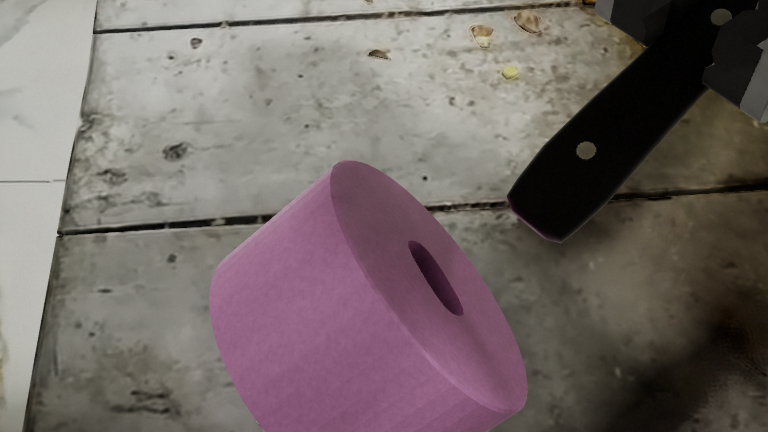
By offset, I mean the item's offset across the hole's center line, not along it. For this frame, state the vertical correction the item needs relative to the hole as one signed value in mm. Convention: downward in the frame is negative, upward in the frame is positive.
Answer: +2.1 mm
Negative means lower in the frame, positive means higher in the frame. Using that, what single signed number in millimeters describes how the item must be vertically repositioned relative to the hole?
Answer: +2.1 mm
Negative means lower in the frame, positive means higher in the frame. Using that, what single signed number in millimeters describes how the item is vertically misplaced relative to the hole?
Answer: -2.1 mm
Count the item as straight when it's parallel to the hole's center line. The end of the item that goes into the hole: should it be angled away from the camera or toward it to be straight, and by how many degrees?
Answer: Away from the camera, 16°
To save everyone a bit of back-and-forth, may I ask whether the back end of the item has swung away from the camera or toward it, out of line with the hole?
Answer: Away
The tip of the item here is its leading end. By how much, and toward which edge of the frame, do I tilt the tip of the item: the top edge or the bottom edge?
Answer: 8° toward the top edge
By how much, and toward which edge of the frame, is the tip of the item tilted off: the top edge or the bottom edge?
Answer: 8° toward the bottom edge
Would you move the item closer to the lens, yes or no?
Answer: No
